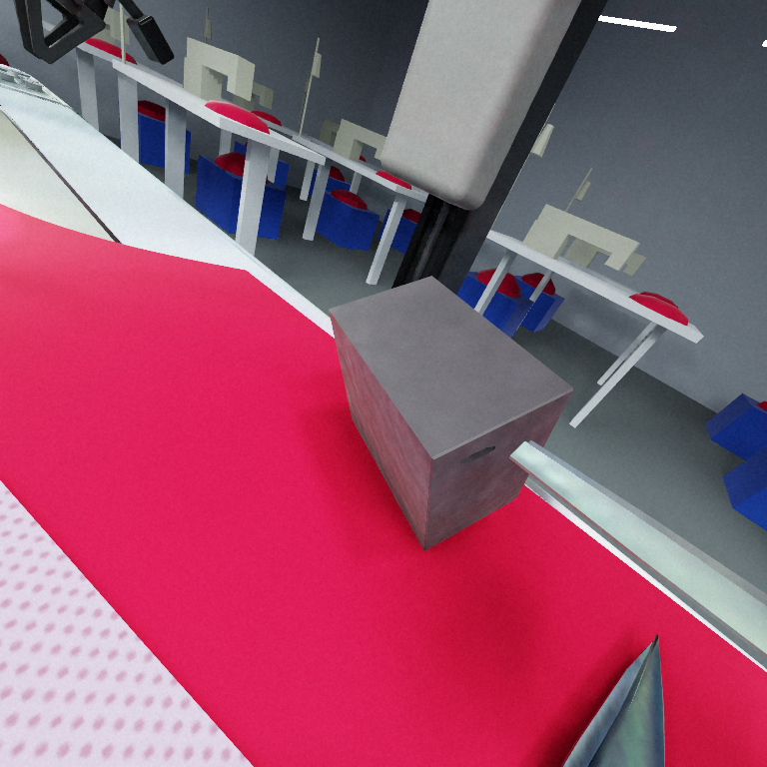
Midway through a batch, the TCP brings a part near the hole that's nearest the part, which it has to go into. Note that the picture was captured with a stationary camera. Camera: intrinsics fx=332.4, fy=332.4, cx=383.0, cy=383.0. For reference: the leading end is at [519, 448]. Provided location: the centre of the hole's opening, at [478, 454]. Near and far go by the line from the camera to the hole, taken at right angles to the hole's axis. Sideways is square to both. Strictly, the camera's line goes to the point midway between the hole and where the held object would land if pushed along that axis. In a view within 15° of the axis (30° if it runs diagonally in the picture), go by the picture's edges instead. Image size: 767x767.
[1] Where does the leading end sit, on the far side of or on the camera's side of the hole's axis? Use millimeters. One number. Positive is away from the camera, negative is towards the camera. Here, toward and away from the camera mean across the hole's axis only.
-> -4.8
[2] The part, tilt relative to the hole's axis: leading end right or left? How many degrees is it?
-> 12.6 degrees left
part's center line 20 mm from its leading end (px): [620, 520]
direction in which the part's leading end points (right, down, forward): [-0.66, -0.52, 0.54]
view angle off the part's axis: 80.8 degrees
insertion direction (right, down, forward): [-0.45, -0.63, 0.63]
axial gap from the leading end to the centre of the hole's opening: 6.0 mm
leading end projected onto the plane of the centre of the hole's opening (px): [499, 427]
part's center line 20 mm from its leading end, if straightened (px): [602, 538]
